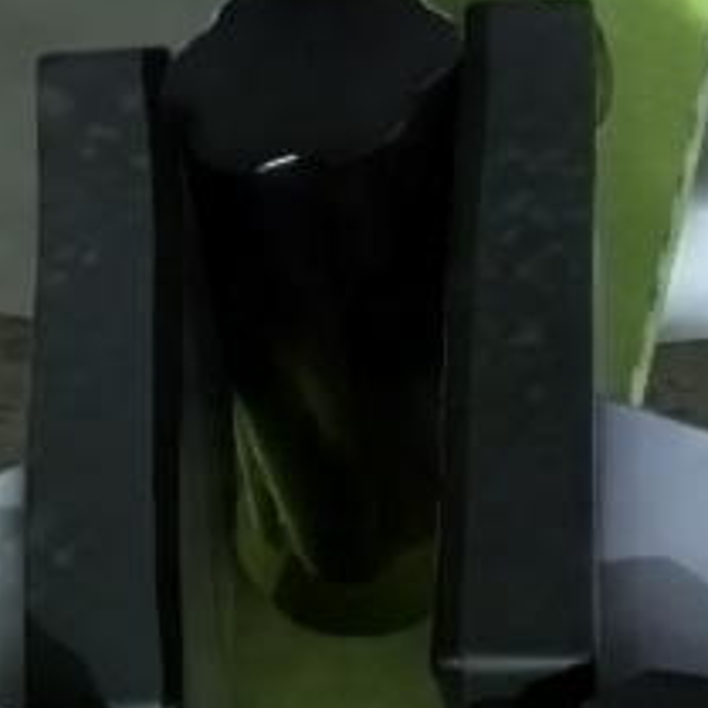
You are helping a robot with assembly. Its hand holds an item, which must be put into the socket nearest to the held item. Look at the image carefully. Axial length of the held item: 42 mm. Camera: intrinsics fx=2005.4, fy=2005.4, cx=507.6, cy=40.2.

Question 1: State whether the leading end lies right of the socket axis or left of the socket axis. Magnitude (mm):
Right, 0.5 mm
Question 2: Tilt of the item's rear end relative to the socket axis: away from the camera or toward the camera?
Away
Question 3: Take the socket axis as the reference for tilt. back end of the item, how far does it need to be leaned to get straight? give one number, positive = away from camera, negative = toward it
-14.4°
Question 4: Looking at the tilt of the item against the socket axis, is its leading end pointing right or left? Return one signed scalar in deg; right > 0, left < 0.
1.2
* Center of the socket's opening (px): [368, 501]
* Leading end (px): [372, 486]
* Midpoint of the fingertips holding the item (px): [349, 139]
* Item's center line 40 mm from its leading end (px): [296, 70]
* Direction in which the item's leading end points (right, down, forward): [0.05, 0.71, 0.70]
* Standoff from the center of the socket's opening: 3.0 mm
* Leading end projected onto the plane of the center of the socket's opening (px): [375, 501]
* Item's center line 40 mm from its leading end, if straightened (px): [335, 224]
